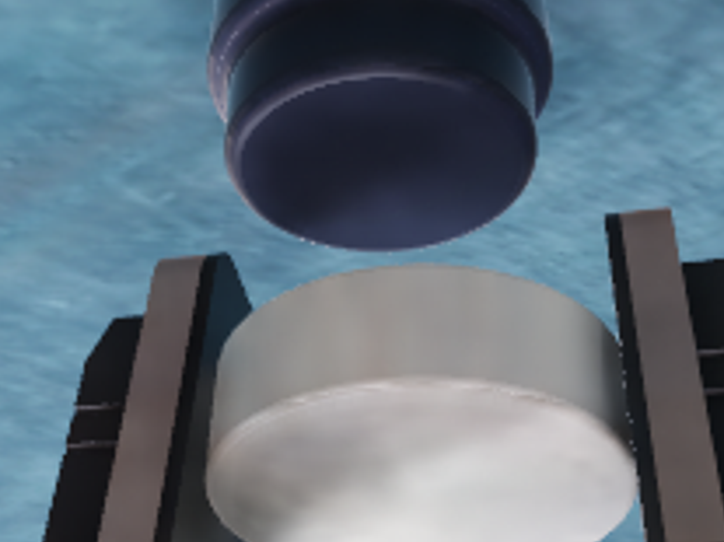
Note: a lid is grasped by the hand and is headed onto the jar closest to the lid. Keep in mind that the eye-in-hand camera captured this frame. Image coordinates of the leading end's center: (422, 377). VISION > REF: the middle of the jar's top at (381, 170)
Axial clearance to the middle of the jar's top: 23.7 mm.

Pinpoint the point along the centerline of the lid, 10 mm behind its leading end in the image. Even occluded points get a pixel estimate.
(422, 472)
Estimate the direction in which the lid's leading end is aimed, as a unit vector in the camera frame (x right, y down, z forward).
[-0.01, -0.71, 0.71]
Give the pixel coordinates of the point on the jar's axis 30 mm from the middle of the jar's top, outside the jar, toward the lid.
(383, 424)
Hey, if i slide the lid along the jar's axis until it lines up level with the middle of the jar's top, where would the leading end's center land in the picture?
(416, 184)
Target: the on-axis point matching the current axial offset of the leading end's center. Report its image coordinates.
(382, 364)
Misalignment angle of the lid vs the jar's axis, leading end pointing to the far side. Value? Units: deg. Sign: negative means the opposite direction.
1
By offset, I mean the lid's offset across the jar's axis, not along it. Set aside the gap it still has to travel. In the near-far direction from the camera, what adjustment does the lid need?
Move it nearer the camera.
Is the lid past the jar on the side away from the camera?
Yes
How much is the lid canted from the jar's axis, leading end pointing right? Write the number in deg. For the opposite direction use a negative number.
1
